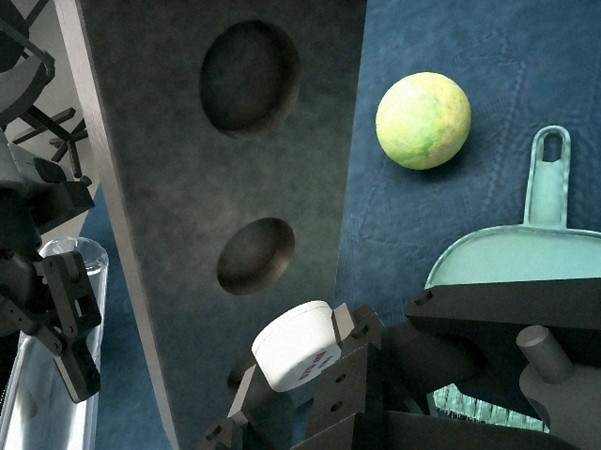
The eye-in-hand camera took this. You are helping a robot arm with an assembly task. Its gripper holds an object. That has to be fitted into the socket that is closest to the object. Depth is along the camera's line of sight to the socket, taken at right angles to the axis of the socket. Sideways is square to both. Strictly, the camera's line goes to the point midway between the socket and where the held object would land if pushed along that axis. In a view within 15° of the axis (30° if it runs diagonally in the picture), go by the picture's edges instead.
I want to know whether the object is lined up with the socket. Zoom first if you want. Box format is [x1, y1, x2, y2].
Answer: [150, 140, 420, 410]
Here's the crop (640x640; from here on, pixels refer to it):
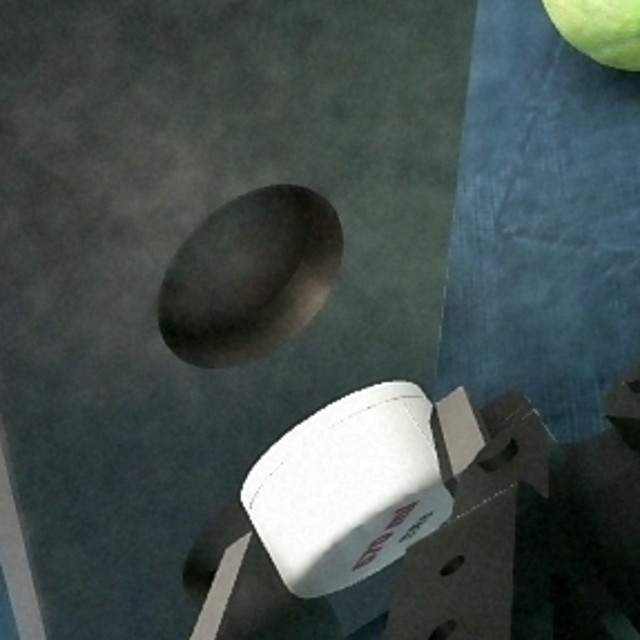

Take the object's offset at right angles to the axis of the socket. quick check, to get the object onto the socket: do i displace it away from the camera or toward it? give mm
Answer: toward the camera, 9 mm

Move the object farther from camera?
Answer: No

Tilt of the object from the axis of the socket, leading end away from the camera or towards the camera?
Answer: towards

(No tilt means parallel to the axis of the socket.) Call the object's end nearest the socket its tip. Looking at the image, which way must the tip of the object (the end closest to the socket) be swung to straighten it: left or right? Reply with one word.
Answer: left

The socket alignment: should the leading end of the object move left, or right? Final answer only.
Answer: right

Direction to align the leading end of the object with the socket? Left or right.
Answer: right
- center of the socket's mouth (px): (255, 279)
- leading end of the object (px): (332, 444)
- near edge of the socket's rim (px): (202, 219)
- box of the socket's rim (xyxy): [157, 184, 342, 368]
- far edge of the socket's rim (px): (300, 331)
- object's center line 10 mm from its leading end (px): (365, 498)
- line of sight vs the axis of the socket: 47°
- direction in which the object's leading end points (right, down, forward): [-0.51, -0.69, 0.51]
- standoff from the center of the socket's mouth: 29 mm
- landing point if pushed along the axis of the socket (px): (239, 340)
